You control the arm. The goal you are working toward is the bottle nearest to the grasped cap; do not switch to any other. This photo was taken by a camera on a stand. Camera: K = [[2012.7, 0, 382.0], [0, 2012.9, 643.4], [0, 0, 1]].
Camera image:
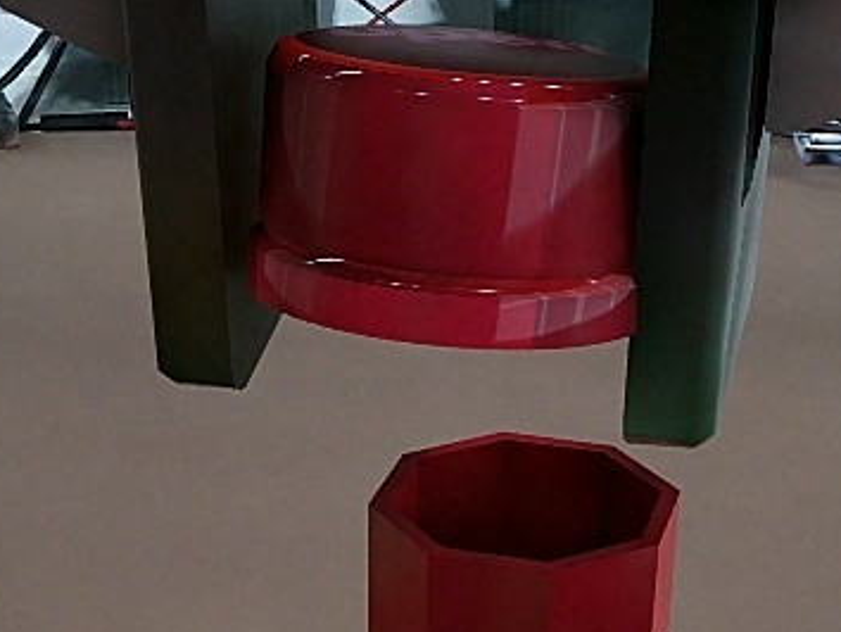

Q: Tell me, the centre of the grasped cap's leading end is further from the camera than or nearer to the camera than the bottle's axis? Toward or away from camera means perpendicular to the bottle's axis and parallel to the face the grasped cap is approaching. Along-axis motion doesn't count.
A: nearer

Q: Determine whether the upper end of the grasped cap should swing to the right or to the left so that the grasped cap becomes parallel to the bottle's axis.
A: left

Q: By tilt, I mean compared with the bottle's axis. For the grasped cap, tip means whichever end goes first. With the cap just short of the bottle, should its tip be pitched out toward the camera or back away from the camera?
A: Back away from the camera

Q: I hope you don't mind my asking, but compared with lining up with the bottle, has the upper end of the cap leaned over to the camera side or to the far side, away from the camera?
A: Far side

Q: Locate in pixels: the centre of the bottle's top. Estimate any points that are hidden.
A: [525, 497]

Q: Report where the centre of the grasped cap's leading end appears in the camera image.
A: [447, 296]

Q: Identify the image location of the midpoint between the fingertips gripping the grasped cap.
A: [465, 349]

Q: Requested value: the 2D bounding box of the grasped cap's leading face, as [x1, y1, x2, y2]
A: [247, 251, 647, 350]

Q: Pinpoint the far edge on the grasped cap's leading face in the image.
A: [450, 254]

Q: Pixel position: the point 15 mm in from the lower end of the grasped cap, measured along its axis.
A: [467, 84]

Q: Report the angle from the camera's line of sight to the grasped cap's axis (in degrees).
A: 77°

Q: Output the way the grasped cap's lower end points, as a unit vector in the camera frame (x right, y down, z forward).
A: [-0.08, 0.92, 0.39]

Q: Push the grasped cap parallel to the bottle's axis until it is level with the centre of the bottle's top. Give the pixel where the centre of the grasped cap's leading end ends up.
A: [443, 498]

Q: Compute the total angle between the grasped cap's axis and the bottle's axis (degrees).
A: 9°
